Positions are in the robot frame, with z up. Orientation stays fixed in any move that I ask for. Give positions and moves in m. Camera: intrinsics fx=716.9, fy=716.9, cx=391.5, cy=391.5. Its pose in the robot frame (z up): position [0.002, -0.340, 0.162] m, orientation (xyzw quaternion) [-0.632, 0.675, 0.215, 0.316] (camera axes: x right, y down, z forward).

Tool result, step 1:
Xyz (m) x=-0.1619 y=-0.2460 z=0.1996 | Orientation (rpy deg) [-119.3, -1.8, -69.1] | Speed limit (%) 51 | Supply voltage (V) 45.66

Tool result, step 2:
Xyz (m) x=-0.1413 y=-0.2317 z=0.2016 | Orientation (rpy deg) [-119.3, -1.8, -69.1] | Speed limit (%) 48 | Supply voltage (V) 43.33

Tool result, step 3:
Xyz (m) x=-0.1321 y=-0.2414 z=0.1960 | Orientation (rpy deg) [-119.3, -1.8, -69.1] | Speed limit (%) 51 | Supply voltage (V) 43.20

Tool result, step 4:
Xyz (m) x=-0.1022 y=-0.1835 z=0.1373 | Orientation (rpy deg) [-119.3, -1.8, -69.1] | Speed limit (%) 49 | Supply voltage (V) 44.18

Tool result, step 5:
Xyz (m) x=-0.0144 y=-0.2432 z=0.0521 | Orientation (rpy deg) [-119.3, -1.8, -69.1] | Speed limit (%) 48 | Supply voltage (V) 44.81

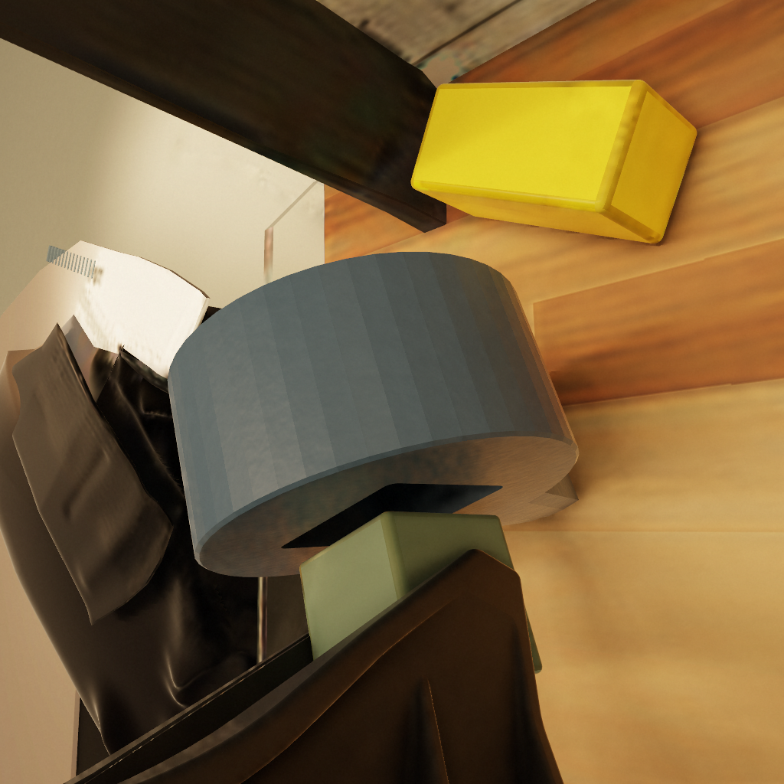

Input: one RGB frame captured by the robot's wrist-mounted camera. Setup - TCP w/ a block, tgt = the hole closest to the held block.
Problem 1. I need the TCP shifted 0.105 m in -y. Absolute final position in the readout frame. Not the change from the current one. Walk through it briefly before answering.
Now at x=-0.0144 y=-0.2432 z=0.0521
Move by x=0.0000 y=-0.1050 z=0.0000
x: -0.0144 + 0.0000 = -0.0144
y: -0.2432 - 0.1050 = -0.3482
z: 0.0521 + 0.0000 = 0.0521
=> x=-0.0144 y=-0.3482 z=0.0521

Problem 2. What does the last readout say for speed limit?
48%
